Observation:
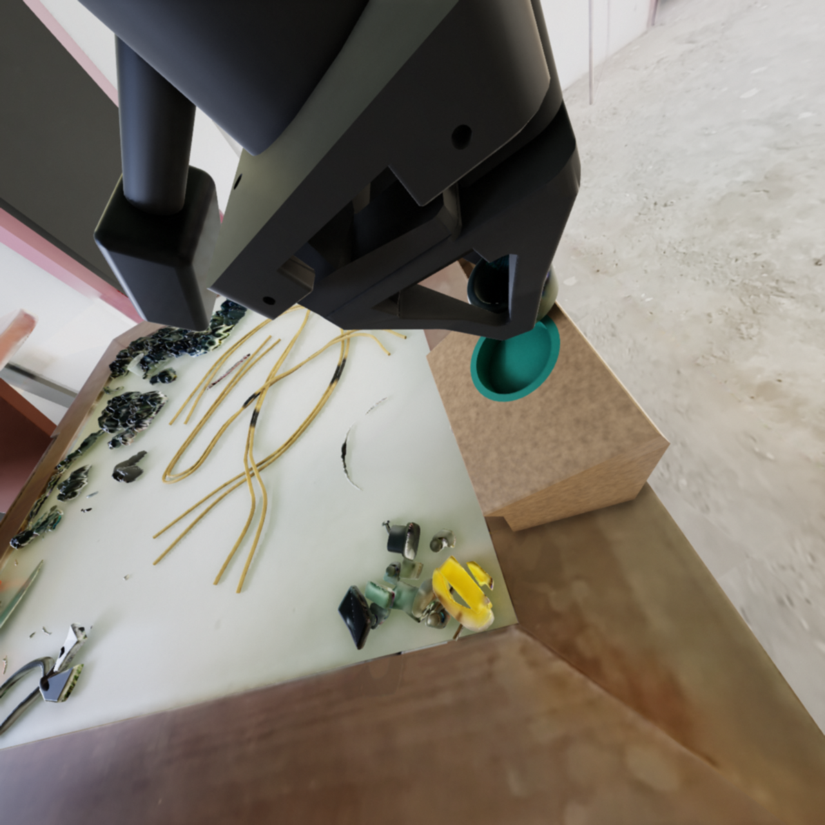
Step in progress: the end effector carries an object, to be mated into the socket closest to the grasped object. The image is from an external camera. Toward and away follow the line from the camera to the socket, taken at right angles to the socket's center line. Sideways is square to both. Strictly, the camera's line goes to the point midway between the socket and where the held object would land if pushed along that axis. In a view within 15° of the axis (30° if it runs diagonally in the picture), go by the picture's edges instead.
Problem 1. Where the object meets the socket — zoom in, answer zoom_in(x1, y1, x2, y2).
zoom_in(410, 140, 690, 420)
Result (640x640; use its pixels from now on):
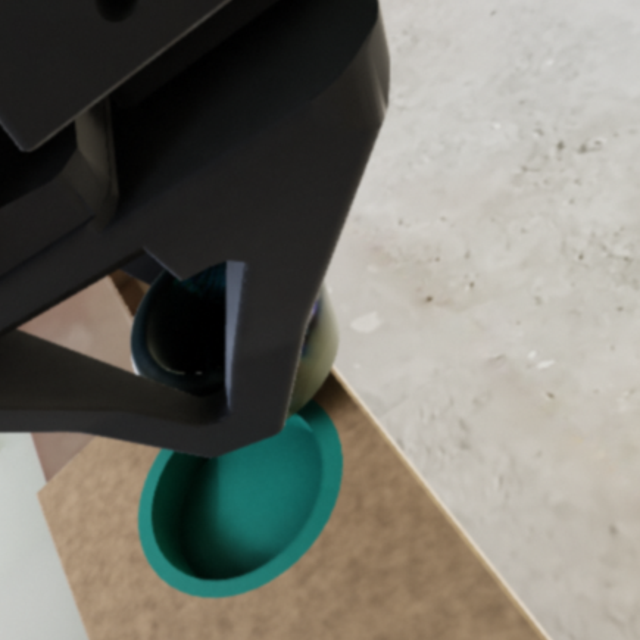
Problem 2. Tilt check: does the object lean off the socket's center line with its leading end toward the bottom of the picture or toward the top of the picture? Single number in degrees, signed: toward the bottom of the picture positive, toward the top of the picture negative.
9
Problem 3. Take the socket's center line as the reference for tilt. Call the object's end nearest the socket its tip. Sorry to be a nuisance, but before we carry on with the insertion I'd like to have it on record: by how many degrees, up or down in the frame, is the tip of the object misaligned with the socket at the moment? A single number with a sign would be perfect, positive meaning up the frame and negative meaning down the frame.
-9°
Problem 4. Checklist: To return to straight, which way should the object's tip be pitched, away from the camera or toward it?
The tip should be pitched 6° toward the camera.
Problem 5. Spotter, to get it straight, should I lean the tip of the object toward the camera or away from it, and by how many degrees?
Toward the camera, 6°
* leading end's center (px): (243, 363)
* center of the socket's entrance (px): (228, 491)
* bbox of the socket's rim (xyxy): [151, 403, 322, 580]
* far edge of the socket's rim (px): (178, 445)
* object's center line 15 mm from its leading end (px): (217, 317)
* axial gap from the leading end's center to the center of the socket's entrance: 5.2 mm
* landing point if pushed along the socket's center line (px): (256, 374)
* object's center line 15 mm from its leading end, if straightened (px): (203, 324)
